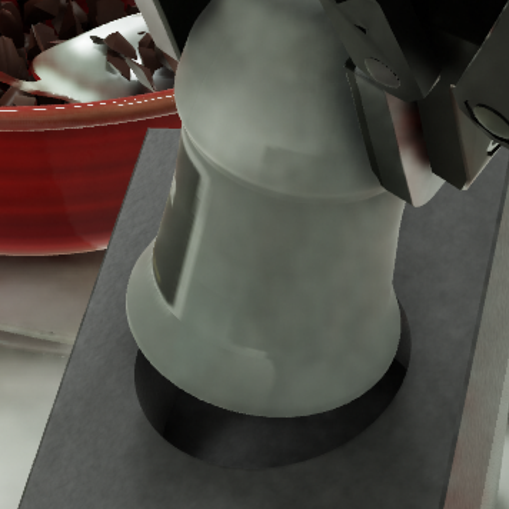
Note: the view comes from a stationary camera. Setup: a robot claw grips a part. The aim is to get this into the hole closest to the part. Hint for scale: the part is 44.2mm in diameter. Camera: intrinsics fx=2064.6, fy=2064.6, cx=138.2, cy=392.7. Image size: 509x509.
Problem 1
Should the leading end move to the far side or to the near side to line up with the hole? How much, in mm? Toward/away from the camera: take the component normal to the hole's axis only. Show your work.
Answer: Leading end at (262, 317), hole at (270, 355)
Gap along the axis ≈ 7.3 mm
Pushed straight in, it lands at (269, 346)
Its miss has a component of 9.1 px to the far side
Scale that way ≈ 4.63 px/mm
Offset = 9.1 / 4.63 = 2.0 mm
=> 2.0 mm to the near side
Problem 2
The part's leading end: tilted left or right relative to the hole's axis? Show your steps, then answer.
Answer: Leading end at (262, 317)
50 mm back along its center line: (313, 73)
If it were straight, that would be at (200, 91)
The difference has a component of 114.2 px right
At about 7.03 px/mm, that's 114.2 / 7.03 = 16.2 mm
Its back end leans asin(16.2 / 50) = 19° that way, so its leading end points left
=> left
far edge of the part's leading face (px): (235, 223)
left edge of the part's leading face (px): (126, 323)
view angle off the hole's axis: 41°
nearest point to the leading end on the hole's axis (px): (263, 326)
